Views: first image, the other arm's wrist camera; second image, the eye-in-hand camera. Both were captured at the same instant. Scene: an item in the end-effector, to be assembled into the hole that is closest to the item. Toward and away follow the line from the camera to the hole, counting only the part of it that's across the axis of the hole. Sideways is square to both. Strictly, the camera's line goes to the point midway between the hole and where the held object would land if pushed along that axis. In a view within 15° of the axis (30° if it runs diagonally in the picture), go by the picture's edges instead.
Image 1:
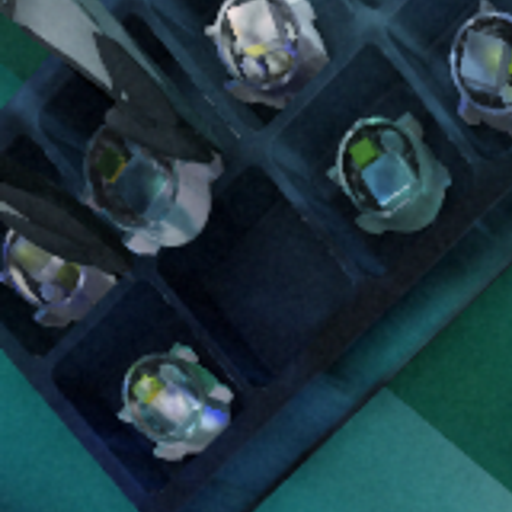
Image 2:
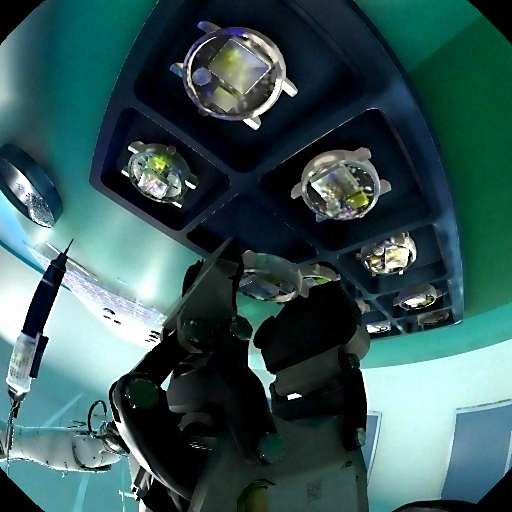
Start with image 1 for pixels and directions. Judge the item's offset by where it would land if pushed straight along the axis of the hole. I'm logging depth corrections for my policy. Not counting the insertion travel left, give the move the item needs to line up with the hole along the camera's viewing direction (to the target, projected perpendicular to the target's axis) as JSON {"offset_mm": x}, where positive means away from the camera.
{"offset_mm": -13.4}

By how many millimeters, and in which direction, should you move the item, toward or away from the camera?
13.4 mm toward the camera

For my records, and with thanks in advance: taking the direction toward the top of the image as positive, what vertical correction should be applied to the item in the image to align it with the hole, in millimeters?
-10.3 mm
